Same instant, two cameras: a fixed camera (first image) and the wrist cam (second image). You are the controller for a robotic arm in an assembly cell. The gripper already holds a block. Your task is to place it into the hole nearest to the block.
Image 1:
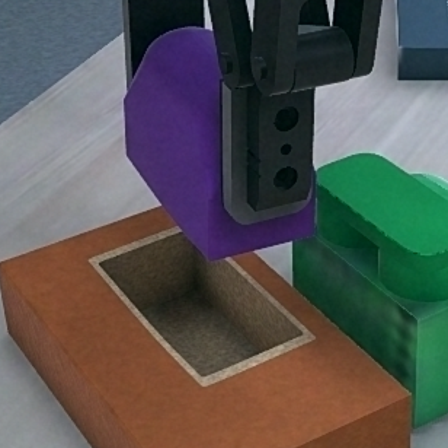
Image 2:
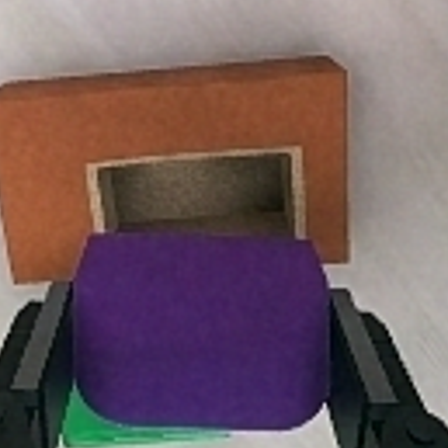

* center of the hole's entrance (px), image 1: [195, 297]
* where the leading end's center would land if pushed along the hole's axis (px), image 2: [197, 226]
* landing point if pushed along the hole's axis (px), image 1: [220, 288]
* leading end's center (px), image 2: [198, 279]

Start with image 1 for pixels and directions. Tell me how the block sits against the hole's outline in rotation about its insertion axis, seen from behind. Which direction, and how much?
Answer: Clockwise, 6 degrees

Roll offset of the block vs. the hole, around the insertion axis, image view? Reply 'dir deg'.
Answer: cw 6
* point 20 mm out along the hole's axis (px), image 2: [198, 234]
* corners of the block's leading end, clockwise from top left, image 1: [123, 156], [220, 137], [315, 240], [206, 265]
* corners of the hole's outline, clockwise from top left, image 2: [95, 165], [292, 151], [295, 242], [107, 254]
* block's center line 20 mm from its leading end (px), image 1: [214, 131]

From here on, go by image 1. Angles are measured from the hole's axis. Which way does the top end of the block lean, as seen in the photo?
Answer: Right

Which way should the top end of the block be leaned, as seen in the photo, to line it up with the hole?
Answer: Left
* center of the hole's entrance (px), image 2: [197, 204]

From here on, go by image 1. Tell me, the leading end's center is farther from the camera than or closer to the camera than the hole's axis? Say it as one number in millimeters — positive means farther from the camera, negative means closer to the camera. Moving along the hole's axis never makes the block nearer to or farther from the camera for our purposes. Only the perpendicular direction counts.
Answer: 3.1

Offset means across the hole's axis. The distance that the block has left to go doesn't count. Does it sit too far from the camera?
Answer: Yes.
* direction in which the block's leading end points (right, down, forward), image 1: [-0.01, 0.86, 0.51]
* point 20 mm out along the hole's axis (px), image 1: [190, 239]
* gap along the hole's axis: 31.6 mm
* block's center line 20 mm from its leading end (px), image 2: [200, 330]
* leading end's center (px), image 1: [214, 196]
